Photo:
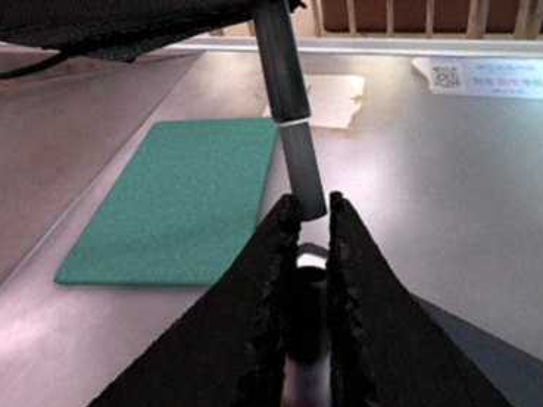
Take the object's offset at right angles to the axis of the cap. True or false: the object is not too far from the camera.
False
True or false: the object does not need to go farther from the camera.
True
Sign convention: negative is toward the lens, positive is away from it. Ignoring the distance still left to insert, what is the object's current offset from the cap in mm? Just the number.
4
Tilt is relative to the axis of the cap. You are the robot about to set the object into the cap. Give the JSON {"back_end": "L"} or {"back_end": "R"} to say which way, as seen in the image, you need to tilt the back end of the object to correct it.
{"back_end": "R"}
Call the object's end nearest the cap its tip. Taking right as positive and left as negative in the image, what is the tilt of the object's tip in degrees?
15°
